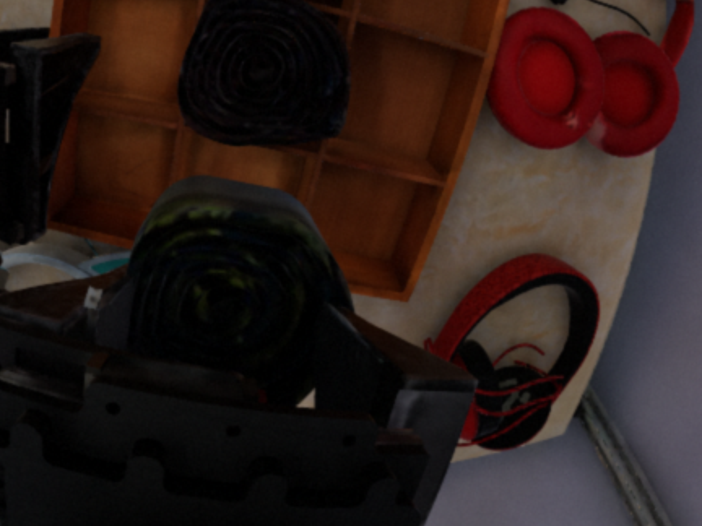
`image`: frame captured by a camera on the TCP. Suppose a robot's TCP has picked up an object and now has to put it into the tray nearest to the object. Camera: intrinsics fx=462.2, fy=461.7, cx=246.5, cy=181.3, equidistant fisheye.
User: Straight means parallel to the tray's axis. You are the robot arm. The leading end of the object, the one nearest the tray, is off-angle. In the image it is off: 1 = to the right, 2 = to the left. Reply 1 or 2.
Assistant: 2

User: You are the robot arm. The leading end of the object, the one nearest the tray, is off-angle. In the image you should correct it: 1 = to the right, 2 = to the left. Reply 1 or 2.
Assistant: 1

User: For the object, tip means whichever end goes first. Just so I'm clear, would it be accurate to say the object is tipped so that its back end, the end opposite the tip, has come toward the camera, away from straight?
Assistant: Yes

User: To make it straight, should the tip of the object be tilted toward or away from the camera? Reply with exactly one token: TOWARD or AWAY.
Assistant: TOWARD

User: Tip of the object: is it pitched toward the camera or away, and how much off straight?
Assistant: Away, 11°

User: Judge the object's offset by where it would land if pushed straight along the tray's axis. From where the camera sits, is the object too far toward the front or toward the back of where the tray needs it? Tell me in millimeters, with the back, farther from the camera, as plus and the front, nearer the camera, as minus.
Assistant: -5.1 mm

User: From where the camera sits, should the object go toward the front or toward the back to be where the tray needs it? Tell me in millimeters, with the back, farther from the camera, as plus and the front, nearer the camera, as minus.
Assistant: +5.1 mm
